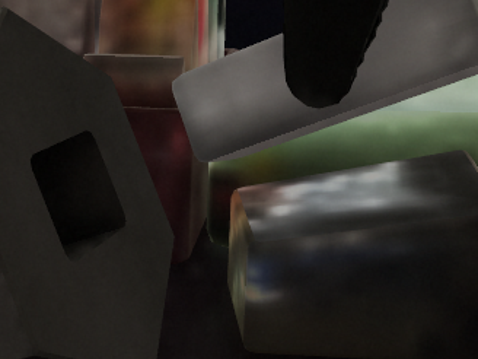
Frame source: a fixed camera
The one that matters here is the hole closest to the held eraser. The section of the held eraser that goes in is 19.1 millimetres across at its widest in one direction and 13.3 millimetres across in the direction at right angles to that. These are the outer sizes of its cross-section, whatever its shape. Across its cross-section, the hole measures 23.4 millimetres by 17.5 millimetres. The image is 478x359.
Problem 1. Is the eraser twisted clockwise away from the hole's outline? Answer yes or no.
Yes

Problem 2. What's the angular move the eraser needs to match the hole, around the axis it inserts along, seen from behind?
10 degrees counterclockwise

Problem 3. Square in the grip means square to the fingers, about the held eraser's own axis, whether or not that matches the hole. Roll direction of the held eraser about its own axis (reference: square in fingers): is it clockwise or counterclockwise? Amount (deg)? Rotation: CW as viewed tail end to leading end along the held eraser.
clockwise, 8°

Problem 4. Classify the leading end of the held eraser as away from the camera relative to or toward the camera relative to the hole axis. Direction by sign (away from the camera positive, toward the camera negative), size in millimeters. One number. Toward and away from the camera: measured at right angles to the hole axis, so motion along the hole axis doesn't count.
6

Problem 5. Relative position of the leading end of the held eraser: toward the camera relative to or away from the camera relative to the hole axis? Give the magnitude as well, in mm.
away, 6 mm

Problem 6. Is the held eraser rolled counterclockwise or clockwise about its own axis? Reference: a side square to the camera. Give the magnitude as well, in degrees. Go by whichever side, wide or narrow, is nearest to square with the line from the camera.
clockwise, 7°
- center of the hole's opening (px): [81, 192]
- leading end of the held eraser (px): [197, 122]
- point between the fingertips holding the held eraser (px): [332, 109]
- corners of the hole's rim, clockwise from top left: [26, 156], [90, 128], [128, 223], [70, 266]
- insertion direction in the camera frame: [-0.80, 0.32, 0.52]
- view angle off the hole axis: 62°
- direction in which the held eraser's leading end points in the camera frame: [-0.79, 0.33, 0.52]
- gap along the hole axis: 20 mm
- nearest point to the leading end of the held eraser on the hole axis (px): [194, 153]
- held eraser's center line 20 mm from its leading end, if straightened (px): [323, 77]
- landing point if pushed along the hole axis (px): [87, 162]
